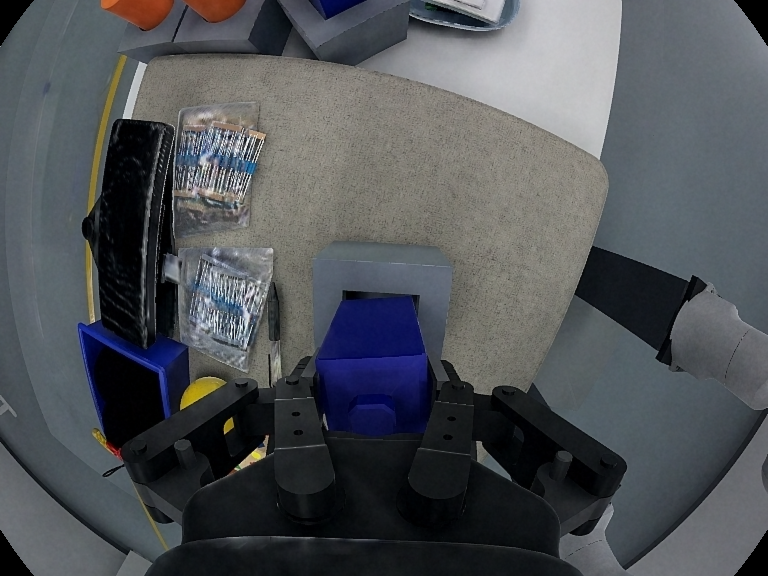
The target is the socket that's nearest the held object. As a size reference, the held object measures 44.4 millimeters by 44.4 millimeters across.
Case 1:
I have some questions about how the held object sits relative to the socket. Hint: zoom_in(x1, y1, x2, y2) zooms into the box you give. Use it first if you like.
zoom_in(230, 220, 520, 510)
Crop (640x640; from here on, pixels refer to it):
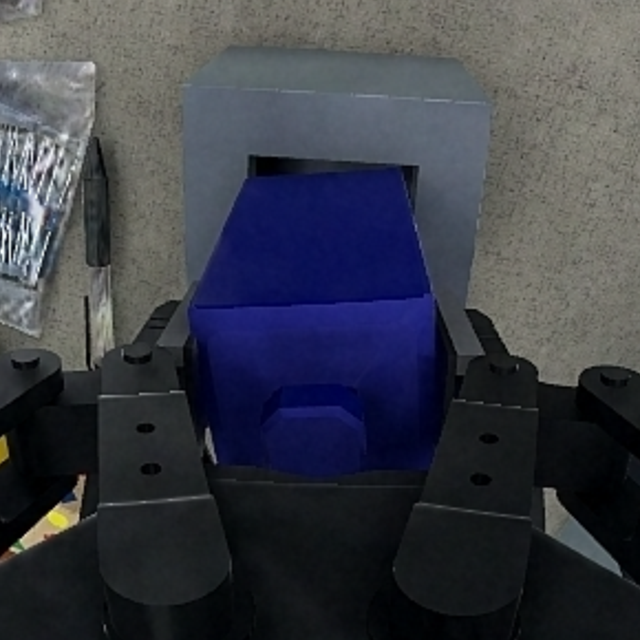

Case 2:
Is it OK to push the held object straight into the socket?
Not yet. Twist the held object 7.2° clockwise, as seen from its tail end. Then push it straight in.

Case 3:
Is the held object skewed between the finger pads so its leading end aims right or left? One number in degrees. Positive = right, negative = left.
0.7

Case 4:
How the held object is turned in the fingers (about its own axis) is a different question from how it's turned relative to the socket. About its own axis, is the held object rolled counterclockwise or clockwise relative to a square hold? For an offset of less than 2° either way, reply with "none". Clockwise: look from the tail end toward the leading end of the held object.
counterclockwise

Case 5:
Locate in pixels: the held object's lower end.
[328, 244]

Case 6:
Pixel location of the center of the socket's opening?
[329, 238]

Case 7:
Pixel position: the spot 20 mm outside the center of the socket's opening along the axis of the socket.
[326, 268]

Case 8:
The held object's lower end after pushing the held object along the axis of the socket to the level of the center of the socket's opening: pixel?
[328, 236]
